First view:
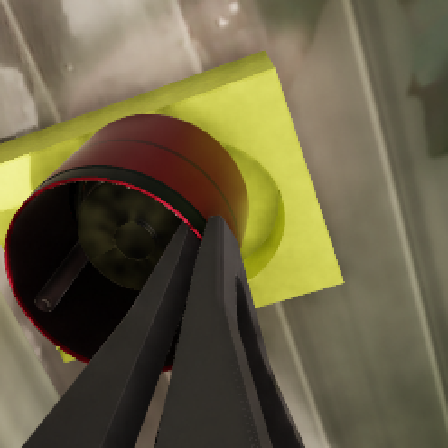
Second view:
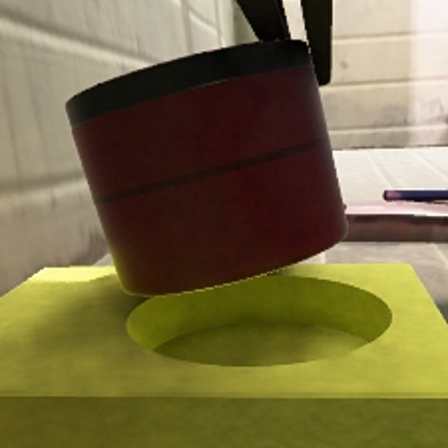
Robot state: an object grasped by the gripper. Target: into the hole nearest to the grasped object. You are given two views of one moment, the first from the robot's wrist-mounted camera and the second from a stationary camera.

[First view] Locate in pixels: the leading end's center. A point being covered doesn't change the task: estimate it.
[159, 197]
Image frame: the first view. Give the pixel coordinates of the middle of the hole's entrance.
[197, 221]
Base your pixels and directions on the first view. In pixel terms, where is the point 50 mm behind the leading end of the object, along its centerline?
[109, 281]
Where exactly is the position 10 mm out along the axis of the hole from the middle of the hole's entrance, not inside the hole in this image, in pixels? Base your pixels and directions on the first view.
[197, 235]
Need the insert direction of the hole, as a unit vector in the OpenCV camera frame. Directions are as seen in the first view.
[0.03, -0.33, 0.94]
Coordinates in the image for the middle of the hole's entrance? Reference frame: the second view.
[258, 311]
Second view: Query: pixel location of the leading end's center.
[235, 259]
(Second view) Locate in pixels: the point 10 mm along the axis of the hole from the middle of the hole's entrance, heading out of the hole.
[257, 275]
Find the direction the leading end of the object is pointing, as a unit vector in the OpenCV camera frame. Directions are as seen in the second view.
[0.24, 0.94, 0.26]
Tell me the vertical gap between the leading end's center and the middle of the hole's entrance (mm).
9.4 mm
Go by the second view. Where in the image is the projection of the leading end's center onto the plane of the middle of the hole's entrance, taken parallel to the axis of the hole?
[237, 290]
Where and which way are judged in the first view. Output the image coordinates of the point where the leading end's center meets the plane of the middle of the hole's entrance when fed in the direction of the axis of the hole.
[161, 186]
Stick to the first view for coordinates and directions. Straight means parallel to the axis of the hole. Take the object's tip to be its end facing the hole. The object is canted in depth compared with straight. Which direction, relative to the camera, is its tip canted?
Toward the camera
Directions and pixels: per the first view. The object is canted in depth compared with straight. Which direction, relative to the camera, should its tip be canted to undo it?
Away from the camera
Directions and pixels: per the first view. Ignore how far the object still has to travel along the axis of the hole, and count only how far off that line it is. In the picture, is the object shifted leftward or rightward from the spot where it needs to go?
It's shifted leftward.
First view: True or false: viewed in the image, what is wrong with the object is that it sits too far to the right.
False
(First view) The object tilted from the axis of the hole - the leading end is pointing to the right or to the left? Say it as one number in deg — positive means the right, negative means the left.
12.6
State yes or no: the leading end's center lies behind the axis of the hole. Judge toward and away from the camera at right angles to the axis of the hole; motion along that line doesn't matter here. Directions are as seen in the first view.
no
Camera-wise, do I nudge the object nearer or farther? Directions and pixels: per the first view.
farther
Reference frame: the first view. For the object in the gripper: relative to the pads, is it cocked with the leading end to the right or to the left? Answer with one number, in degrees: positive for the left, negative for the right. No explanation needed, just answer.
0.4
